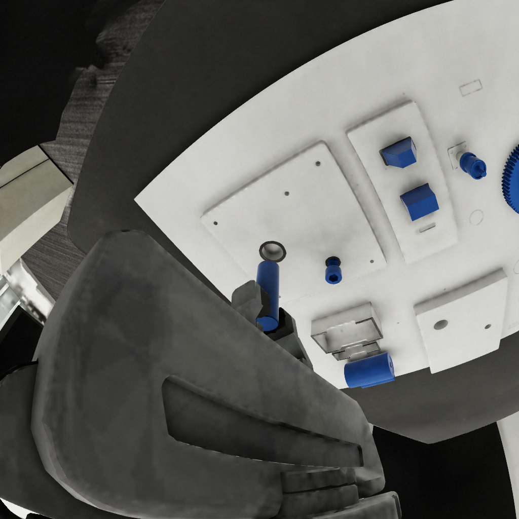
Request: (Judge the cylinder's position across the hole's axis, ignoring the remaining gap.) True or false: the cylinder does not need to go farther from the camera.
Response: False
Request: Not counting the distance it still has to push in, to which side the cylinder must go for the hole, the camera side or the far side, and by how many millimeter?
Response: To the far side, 1.8 mm.
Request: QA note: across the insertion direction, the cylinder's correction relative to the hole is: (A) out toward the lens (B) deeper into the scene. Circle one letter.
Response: B
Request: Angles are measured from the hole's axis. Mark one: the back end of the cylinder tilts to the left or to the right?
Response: right
